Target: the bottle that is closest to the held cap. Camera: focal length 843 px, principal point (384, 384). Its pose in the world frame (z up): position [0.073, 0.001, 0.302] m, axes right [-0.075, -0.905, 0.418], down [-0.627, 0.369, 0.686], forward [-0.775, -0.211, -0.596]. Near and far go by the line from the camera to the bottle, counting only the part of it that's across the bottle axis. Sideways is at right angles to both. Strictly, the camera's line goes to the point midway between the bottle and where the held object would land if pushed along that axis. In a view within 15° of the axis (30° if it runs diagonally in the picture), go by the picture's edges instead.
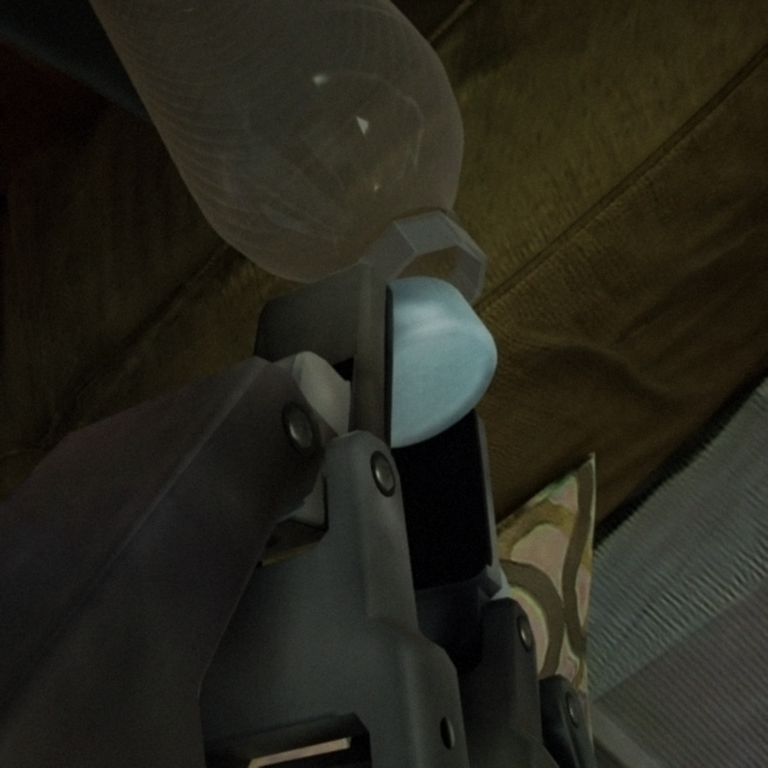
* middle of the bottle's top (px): (432, 292)
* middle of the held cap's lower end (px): (391, 342)
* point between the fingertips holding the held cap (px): (378, 361)
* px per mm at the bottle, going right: 5.3
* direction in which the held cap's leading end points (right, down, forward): [-0.41, -0.69, 0.60]
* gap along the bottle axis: 9.1 mm
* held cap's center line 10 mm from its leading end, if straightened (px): (416, 380)
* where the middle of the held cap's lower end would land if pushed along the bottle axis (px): (370, 310)
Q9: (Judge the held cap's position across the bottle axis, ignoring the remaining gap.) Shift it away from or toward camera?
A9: Away
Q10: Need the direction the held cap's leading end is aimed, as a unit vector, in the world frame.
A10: [-0.01, -0.01, -1.00]
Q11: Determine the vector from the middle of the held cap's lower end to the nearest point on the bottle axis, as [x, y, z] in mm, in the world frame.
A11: [-1.6, -12.7, 0.0]
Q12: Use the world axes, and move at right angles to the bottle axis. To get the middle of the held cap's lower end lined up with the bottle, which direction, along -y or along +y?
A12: -y
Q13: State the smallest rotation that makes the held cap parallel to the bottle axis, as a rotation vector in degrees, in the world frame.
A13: [1, 0, 0]
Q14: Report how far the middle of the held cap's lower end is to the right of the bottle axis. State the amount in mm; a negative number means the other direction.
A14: -11.3
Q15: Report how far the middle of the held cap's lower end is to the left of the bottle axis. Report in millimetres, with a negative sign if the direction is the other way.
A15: 11.3
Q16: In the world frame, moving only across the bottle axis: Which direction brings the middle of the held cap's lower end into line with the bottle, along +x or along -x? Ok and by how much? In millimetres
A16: -x, 1.6 mm
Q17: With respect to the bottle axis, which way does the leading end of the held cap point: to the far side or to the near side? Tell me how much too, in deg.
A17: far side, 1°
